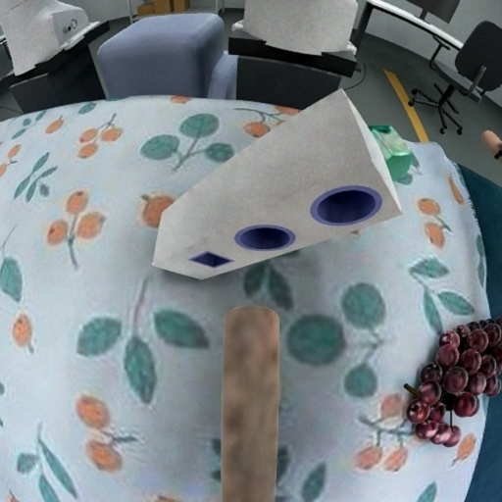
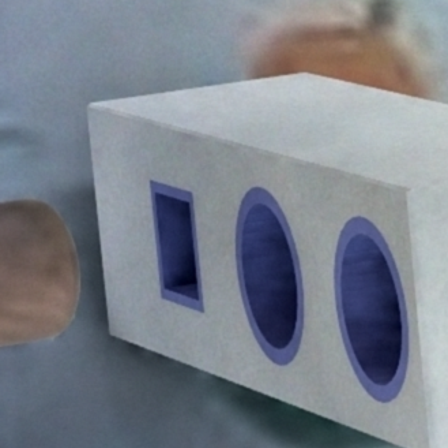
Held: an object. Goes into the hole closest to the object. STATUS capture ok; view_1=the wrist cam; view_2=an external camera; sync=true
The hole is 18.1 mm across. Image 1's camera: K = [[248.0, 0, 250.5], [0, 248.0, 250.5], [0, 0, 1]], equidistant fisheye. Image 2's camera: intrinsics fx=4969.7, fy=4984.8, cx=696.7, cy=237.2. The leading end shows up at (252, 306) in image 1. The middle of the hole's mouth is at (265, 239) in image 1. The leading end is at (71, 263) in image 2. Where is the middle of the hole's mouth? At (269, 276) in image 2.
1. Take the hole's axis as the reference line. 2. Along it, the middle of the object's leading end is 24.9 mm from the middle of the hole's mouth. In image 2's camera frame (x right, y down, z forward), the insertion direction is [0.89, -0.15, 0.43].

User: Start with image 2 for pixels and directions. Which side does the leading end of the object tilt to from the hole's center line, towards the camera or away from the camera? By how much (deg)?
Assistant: 0°
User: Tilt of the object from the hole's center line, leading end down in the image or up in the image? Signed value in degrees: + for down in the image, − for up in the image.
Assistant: 0
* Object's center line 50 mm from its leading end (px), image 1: (249, 457)
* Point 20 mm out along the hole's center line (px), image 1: (265, 293)
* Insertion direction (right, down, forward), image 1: [0.02, -0.92, 0.39]
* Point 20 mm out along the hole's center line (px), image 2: (116, 300)
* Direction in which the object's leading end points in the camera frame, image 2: [0.89, -0.14, 0.43]
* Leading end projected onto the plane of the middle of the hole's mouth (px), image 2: (262, 233)
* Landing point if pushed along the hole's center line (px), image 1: (253, 235)
